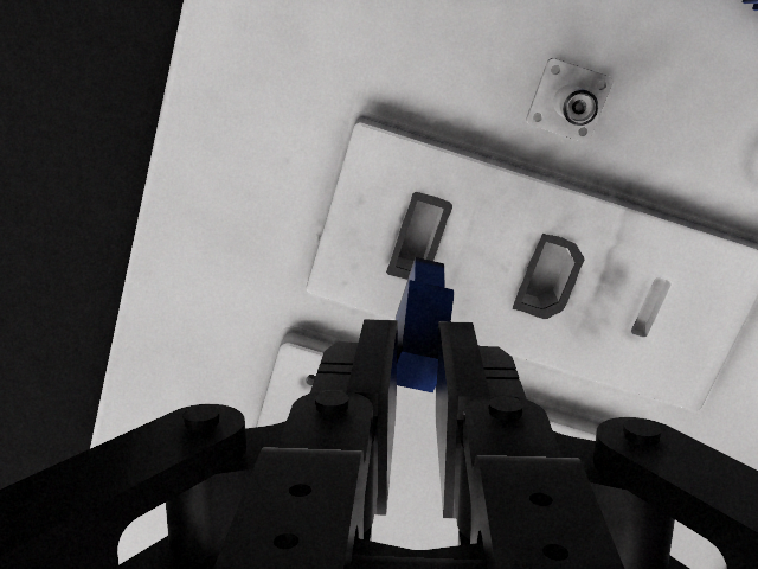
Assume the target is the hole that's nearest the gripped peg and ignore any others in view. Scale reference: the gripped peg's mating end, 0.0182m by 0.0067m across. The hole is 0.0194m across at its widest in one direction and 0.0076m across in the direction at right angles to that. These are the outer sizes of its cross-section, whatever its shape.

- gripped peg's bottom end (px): (419, 291)
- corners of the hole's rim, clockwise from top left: (417, 199), (444, 208), (421, 275), (394, 266)
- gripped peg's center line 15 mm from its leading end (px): (418, 335)
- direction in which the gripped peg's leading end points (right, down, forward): [0.05, -0.63, 0.78]
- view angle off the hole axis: 16°
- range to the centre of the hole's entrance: 20.7 cm
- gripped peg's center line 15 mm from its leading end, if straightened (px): (419, 315)
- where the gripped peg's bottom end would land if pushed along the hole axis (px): (418, 248)

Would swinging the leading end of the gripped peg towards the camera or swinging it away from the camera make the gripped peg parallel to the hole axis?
away

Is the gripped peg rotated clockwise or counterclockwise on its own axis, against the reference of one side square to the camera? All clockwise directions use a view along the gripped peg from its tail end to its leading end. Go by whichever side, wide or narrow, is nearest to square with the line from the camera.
clockwise

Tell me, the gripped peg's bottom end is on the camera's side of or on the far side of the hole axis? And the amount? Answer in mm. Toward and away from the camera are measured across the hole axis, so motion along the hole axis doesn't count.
3 mm to the far side

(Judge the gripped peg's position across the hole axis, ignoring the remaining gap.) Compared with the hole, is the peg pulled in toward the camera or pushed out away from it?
Pushed out

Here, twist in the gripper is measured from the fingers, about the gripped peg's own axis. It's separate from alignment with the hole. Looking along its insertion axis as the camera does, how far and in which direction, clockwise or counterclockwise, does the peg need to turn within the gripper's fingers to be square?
It needs to turn 14° counterclockwise in the fingers.

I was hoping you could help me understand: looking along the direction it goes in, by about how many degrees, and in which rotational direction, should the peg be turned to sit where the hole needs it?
3° clockwise

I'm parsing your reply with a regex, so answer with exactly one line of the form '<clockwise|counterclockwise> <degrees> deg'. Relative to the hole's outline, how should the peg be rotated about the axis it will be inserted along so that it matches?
clockwise 3 deg
